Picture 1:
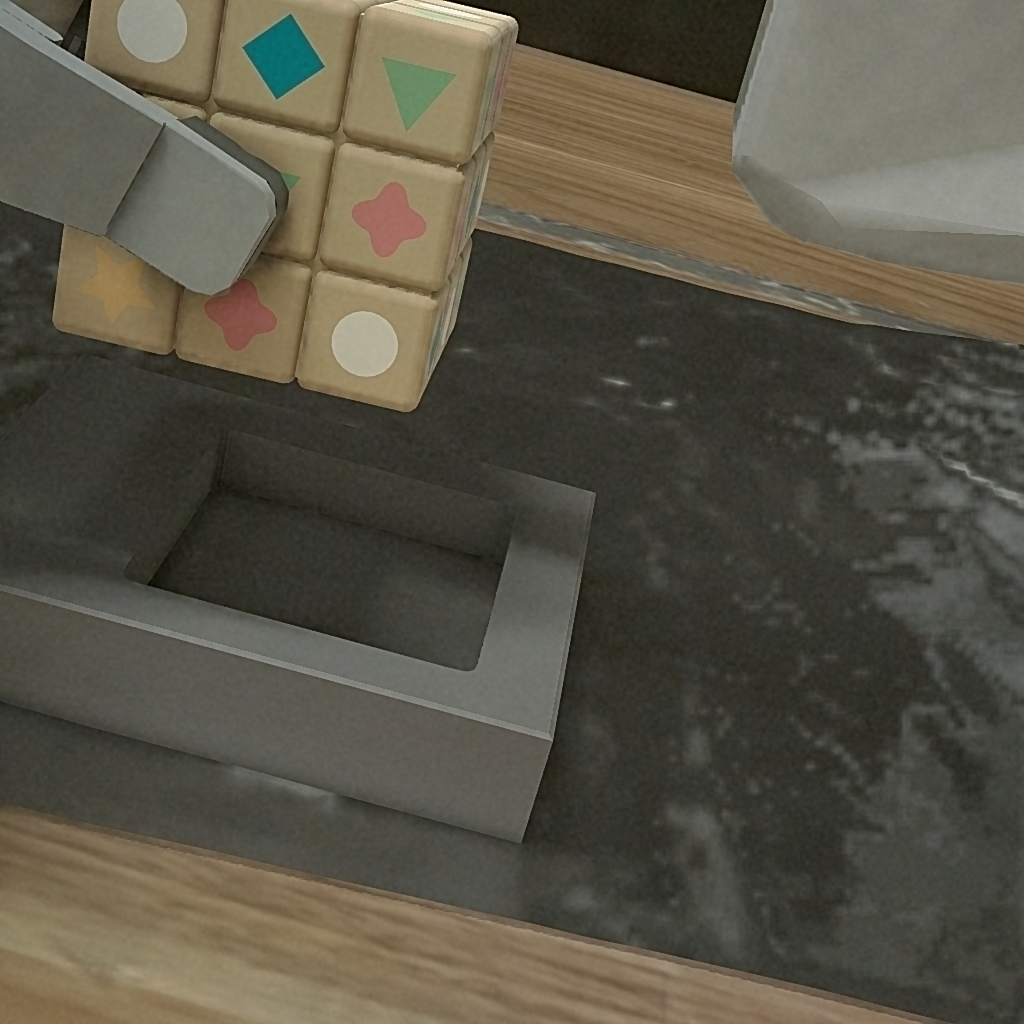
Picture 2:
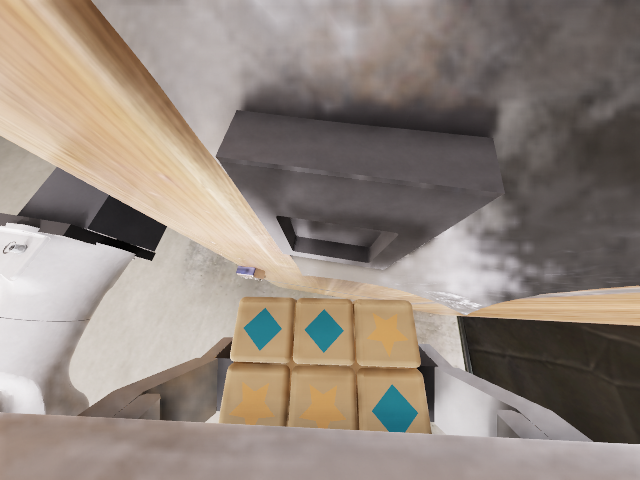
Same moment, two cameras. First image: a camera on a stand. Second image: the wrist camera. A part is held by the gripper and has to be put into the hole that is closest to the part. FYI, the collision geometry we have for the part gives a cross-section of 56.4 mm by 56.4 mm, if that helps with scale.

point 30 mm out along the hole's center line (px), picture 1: [369, 388]
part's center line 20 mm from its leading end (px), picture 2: [324, 352]
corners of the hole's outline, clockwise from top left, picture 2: [274, 215], [400, 233], [369, 263], [292, 251]
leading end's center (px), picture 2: [324, 302]
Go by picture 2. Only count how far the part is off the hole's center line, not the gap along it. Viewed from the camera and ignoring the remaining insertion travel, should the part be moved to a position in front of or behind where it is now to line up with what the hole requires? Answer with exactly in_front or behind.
behind
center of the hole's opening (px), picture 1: [337, 539]
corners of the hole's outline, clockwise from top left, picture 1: [223, 427], [519, 507], [474, 674], [117, 577]
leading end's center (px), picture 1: [271, 332]
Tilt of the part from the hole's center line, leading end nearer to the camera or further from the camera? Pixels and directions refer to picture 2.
further
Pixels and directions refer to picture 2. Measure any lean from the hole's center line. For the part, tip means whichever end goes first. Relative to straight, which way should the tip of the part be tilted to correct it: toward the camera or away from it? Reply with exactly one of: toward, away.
toward
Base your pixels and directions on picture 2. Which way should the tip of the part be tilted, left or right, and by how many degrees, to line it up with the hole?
Right, 8.0 degrees
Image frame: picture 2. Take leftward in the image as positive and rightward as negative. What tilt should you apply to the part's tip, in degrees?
-8.0°
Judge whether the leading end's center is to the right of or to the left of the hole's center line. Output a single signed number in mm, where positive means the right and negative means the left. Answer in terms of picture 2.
0.4
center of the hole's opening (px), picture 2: [332, 244]
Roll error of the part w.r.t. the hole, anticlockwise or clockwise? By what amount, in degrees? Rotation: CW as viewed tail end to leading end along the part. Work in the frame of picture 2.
1.3° anticlockwise
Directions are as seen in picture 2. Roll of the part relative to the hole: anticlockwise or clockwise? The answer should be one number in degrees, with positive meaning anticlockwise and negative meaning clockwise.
1.3
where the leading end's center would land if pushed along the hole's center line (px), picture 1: [239, 511]
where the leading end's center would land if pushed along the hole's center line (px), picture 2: [334, 233]
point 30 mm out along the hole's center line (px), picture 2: [325, 294]
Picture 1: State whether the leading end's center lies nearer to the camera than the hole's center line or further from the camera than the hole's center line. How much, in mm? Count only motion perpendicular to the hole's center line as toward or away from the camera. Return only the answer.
3.1 mm further
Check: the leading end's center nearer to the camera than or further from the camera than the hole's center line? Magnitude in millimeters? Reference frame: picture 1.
3.1 mm further
